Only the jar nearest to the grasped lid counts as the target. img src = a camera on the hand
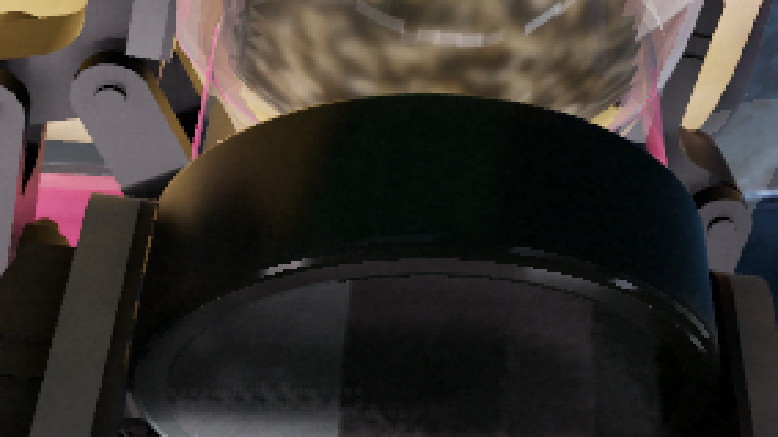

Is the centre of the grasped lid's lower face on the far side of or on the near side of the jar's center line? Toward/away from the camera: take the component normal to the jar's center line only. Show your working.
Leading end at [432, 259], jar at [435, 121]
Gap along the axis ≈ 23.1 mm
Pushed straight on, it lands at [438, 106]
Its miss has a component of 15.0 px to the near side
Scale that way ≈ 4.56 px/mm
Offset = 15.0 / 4.56 = 3.3 mm
=> near side
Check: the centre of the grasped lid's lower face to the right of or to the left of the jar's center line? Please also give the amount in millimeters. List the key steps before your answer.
Leading end at [432, 259], jar at [435, 121]
Gap along the axis ≈ 23.1 mm
Pushed straight on, it lands at [438, 106]
Its miss has a component of 2.2 px right
Scale that way ≈ 7.59 px/mm
Offset = 2.2 / 7.59 = 0.3 mm
=> right, 0.3 mm
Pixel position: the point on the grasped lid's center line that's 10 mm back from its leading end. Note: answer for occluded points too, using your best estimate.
[431, 334]
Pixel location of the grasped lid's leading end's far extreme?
[428, 379]
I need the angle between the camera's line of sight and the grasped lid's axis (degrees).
59°
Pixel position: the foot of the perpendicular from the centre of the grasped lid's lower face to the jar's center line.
[429, 272]
